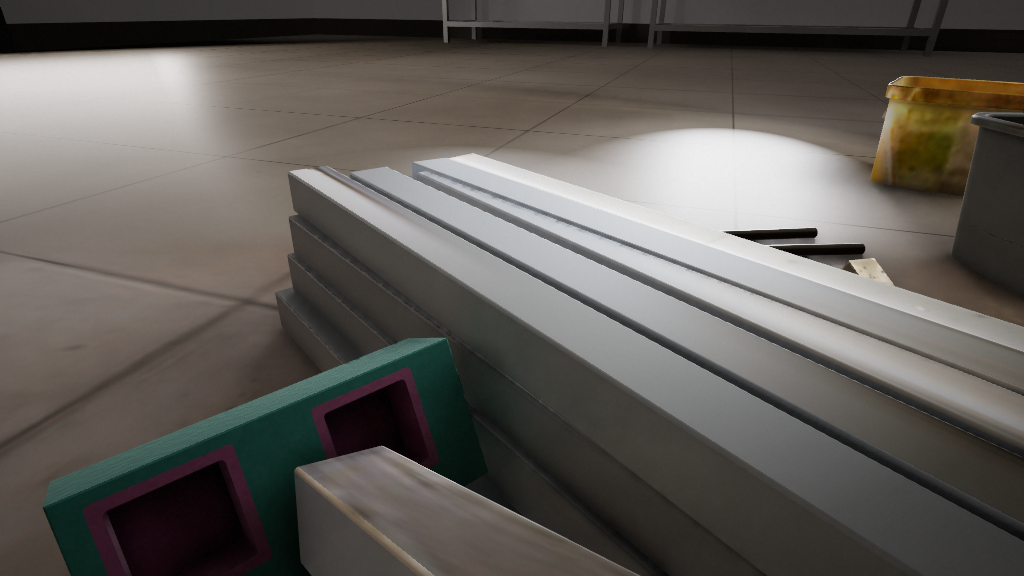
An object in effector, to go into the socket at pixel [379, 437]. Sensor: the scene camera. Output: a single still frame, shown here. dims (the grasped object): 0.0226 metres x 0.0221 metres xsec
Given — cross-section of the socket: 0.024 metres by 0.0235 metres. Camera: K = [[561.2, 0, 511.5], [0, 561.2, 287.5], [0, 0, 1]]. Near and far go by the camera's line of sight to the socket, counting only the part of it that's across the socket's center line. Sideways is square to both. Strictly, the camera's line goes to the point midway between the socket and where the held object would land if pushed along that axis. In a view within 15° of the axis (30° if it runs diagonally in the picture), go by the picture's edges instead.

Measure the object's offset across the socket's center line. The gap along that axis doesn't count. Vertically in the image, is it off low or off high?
Low
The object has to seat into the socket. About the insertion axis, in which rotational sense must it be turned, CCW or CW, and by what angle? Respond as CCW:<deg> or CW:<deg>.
CCW:13
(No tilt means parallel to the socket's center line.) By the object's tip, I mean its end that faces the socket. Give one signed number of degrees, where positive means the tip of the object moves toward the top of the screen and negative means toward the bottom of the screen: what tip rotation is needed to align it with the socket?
-3
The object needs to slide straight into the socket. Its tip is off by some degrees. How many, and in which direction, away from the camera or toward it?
3 degrees, toward the camera.
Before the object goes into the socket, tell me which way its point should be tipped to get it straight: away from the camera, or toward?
Away
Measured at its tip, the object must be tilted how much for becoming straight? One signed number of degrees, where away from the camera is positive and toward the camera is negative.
+3°
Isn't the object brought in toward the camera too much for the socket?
Yes
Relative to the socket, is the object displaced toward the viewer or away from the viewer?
Toward the viewer
